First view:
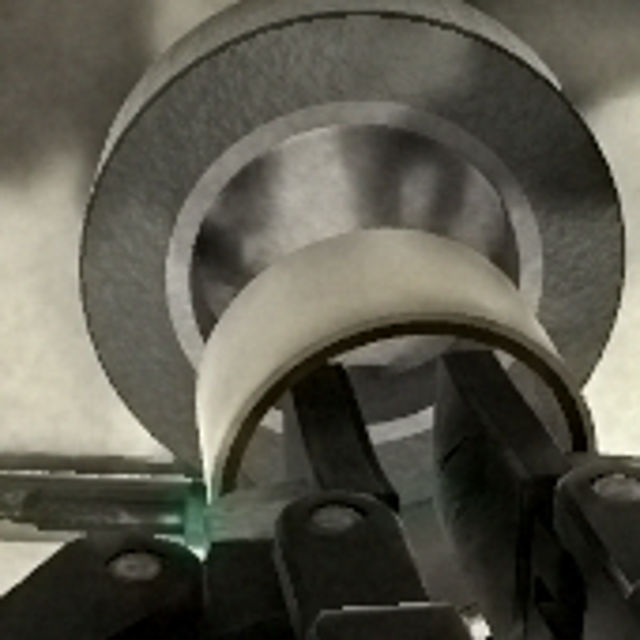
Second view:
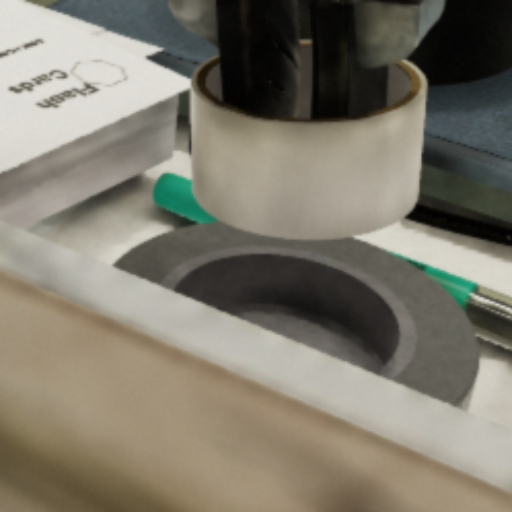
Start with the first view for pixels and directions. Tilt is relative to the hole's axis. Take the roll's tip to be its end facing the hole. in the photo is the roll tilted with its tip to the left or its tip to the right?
left
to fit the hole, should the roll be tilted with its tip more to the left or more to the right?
right
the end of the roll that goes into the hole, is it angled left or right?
left
